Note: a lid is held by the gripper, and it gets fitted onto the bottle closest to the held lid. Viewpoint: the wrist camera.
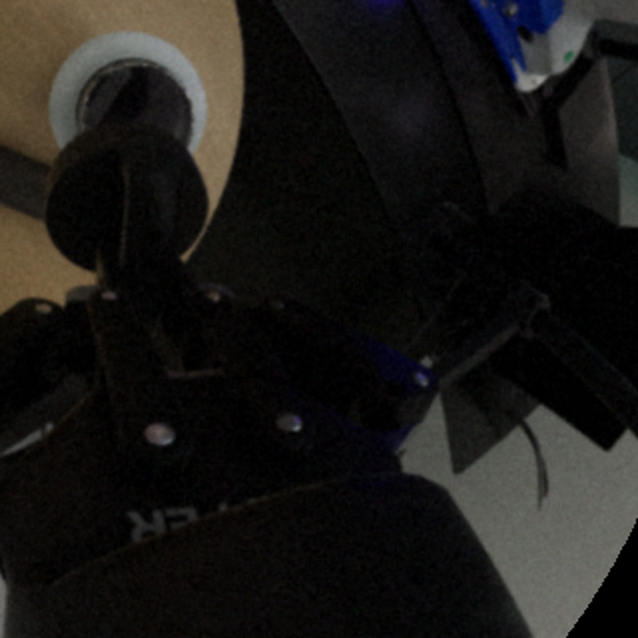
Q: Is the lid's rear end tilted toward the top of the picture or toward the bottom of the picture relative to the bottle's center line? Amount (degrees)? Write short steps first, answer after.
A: Leading end at [122, 188]
50 mm back along its center line: [137, 267]
If it were straight, that would be at [137, 231]
The difference has a component of 38.9 px toward the bottom of the picture
At about 2.61 px/mm, that's 38.9 / 2.61 = 14.9 mm
Its rear end leans asin(14.9 / 50) = 17° that way, so its leading end points toward the top of the picture
Answer: 17° down

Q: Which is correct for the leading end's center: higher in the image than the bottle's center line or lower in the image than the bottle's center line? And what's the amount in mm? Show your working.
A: Leading end at [122, 188], bottle at [138, 120]
Gap along the axis ≈ 28.8 mm
Pushed straight on, it lands at [116, 172]
Its miss has a component of 52.6 px toward the bottom of the picture
Scale that way ≈ 1.97 px/mm
Offset = 52.6 / 1.97 = 26.7 mm
Answer: 26.7 mm lower

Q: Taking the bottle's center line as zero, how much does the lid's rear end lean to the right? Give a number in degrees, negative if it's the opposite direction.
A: +2
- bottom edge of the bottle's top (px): [134, 177]
